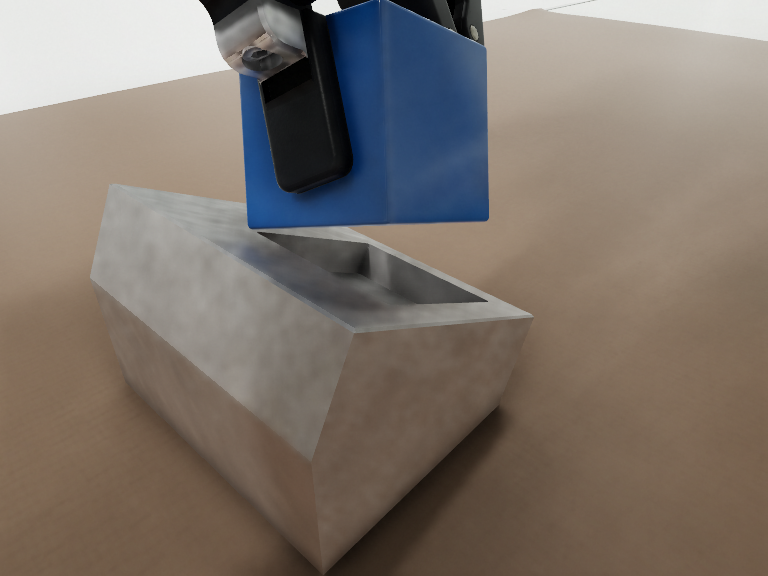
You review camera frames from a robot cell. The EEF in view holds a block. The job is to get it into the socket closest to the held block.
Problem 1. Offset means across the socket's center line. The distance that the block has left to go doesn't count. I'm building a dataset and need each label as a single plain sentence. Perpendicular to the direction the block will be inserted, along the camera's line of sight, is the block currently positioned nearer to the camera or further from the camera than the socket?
It is positioned nearer to the camera.
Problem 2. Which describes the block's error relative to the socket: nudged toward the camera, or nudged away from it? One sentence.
It's nudged toward the camera.
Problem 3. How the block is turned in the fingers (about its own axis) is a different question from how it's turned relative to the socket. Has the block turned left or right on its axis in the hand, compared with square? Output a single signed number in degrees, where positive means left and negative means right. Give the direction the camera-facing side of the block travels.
+0.5
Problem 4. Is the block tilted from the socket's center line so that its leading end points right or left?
Right
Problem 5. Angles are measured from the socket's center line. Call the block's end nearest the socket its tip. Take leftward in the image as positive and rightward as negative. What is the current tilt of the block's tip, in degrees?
-20.3°
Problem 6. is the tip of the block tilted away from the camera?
no
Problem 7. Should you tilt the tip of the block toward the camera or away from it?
away
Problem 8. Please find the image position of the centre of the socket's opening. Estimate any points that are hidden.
(376, 267)
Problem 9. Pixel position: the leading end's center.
(371, 225)
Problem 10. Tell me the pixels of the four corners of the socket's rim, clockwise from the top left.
(254, 231), (368, 243), (490, 301), (389, 305)
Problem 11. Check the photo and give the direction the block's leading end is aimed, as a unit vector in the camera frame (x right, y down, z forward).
[0.03, 0.99, 0.10]
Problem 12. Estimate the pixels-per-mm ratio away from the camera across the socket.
0.7
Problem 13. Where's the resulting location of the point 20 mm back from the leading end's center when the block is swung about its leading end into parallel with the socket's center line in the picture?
(394, 156)
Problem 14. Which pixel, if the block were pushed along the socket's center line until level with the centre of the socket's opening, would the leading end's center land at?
(357, 269)
